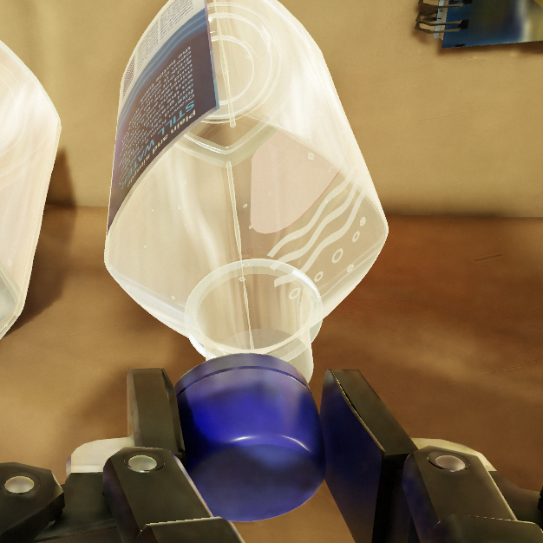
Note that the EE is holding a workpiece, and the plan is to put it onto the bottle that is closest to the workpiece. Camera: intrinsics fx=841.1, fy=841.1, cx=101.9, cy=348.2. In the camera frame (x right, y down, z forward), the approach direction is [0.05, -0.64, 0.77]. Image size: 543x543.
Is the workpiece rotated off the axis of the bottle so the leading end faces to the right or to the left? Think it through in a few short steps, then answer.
Leading end at (237, 399)
20 mm back along its center line: (250, 477)
If it were straight, that would be at (244, 470)
The difference has a component of 4.9 px to the right
At about 5.23 px/mm, that's 4.9 / 5.23 = 0.9 mm
Its back end leans asin(0.9 / 20) = 3° that way, so its leading end points to the left
=> Left
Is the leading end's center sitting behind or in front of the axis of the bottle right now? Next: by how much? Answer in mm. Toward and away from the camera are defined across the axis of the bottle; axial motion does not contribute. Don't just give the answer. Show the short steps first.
Leading end at (237, 399), bottle at (260, 369)
Gap along the axis ≈ 8.1 mm
Pushed straight on, it lands at (234, 374)
Its miss has a component of 1.4 px away from the viewer
Scale that way ≈ 3.44 px/mm
Offset = 1.4 / 3.44 = 0.4 mm
=> 0.4 mm behind
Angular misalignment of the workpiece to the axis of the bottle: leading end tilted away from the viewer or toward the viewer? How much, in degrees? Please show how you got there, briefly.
If it were straight, the workpiece would be seen about 43° from end-on
It's seen about 50° from end-on
Its back end leans 50 - 43 = 7° away from the viewer, so its leading end points toward the viewer
=> 7° toward
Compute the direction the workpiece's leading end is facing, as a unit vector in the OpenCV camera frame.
[-0.01, -0.71, 0.70]
